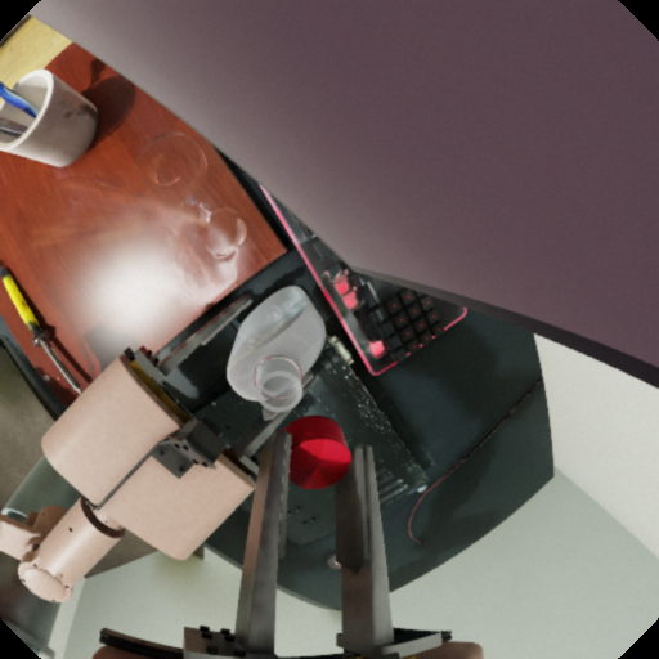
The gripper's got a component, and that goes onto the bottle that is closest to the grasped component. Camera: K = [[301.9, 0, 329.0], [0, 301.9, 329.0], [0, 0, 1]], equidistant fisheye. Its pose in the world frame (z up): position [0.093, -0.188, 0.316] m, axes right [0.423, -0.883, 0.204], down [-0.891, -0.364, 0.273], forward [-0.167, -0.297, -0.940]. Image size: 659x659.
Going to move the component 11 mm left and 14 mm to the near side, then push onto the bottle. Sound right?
Yes. It's already straight, so go ahead.

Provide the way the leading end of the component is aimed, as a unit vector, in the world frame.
[0.01, -0.01, -1.00]

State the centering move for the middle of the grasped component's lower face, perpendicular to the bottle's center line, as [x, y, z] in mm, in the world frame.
[6.4, 17.1, 0.0]

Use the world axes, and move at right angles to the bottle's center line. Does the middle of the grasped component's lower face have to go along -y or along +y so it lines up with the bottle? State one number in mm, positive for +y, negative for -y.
17

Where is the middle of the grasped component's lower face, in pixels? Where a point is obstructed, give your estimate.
(311, 442)

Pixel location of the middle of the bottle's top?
(279, 392)

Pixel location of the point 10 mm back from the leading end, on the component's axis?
(315, 455)

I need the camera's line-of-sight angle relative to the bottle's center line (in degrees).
28

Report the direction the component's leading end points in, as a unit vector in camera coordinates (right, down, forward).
[-0.20, -0.28, 0.94]

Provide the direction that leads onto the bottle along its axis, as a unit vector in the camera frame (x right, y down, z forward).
[-0.20, -0.27, 0.94]

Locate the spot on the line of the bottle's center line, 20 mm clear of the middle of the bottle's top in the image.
(281, 411)

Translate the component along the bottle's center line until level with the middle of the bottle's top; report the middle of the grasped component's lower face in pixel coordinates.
(303, 411)

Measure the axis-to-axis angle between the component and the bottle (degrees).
1
